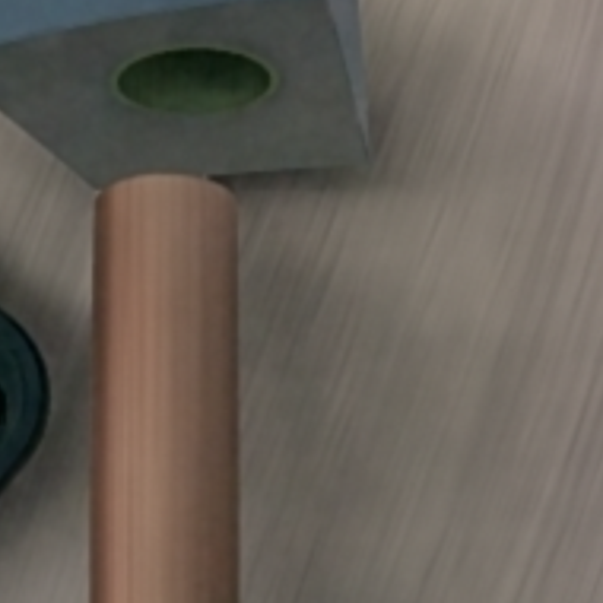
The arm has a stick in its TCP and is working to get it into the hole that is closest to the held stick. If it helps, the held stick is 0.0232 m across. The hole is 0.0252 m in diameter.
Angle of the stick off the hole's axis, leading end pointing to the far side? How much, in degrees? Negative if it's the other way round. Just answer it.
5.0
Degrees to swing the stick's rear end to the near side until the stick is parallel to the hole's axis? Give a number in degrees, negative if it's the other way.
-5.0
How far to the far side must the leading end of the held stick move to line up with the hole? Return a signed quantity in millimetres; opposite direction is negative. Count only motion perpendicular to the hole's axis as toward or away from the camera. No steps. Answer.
-2
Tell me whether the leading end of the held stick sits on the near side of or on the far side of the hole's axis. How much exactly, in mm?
Far side, 2 mm
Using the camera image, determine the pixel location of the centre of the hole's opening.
(194, 82)
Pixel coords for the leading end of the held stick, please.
(165, 200)
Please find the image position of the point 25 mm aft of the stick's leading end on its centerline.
(164, 340)
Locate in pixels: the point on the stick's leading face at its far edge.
(167, 226)
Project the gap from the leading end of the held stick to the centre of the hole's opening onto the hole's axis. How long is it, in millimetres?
22 mm
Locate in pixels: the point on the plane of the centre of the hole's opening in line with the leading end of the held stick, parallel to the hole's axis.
(163, 87)
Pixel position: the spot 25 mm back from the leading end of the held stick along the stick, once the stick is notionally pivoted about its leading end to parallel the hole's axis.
(168, 343)
